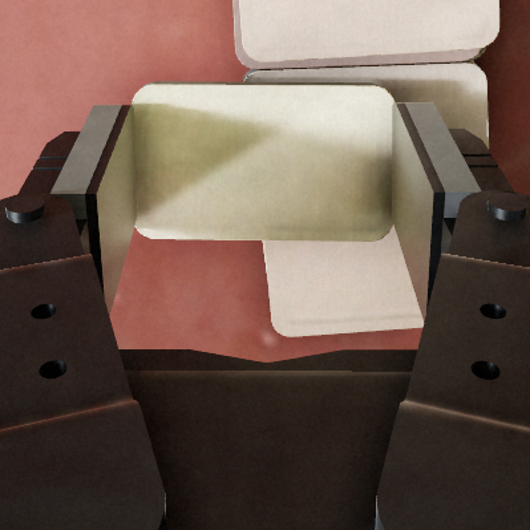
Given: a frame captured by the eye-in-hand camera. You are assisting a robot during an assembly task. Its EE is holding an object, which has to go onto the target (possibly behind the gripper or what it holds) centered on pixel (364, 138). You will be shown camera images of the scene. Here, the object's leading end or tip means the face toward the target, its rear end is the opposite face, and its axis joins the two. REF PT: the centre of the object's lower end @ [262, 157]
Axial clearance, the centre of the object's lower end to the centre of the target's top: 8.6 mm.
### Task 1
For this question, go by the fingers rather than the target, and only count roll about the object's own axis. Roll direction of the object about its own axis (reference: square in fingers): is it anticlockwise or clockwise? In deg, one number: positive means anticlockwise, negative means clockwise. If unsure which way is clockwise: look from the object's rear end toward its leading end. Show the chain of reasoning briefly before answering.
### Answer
Across its leading end, its midline runs from [135, 156] to [391, 159]
Square in the fingers, that would run from [135, 158] to [391, 157]
So it's rolled about 1° clockwise
Answer: -1

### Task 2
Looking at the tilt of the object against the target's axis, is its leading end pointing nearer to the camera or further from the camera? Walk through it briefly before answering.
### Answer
Leading end at [262, 157]
10 mm back along its center line: [262, 169]
If it were straight, that would be at [263, 174]
The difference has a component of 4.4 px nearer to the camera
At about 5.5 px/mm, that's 4.4 / 5.5 = 0.8 mm
Its rear end leans asin(0.8 / 10) = 5° that way, so its leading end points further from the camera
Answer: Further

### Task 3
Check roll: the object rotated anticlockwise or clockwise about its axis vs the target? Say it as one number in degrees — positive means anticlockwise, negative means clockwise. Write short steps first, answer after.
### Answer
Across its leading end, its midline runs from [135, 156] to [391, 159]
Matched to the target, that would run from [135, 162] to [391, 153]
So it's rolled about 3° clockwise
Answer: -3
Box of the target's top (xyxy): [238, 61, 489, 213]
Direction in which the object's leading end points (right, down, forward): [0.03, -0.09, 1.00]
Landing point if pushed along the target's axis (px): [262, 145]
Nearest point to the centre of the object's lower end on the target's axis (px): [369, 151]
